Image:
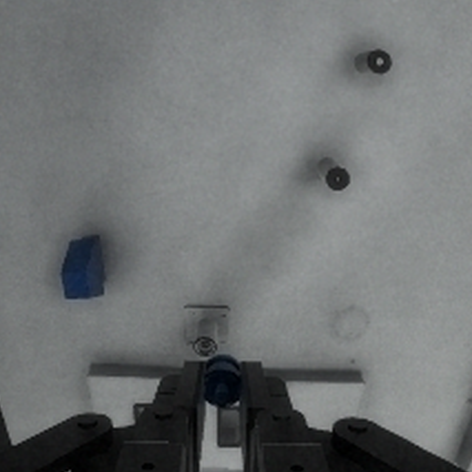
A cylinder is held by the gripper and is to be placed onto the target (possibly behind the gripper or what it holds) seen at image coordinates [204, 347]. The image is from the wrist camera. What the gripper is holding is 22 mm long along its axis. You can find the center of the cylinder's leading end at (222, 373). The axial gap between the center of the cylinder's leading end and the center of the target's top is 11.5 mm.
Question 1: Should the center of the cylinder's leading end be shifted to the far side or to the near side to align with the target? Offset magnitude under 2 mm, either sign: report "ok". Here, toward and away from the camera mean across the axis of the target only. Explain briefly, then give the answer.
Leading end at (222, 373), target at (204, 347)
Gap along the axis ≈ 11.5 mm
Pushed straight on, it lands at (222, 356)
Its miss has a component of 7.1 px to the far side
Scale that way ≈ 2.32 px/mm
Offset = 7.1 / 2.32 = 3.1 mm
So: Near side
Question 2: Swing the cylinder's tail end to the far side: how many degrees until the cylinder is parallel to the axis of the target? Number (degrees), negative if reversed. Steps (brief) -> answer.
If it were straight, the cylinder would be seen about 34° from end-on
It's seen about 19° from end-on
Its tail end leans 34 - 19 = 15° to the near side, so its leading end points to the far side
So: 15
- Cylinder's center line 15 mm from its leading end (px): (221, 388)
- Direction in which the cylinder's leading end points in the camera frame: [-0.03, -0.27, 0.96]
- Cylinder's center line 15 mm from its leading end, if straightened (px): (220, 399)
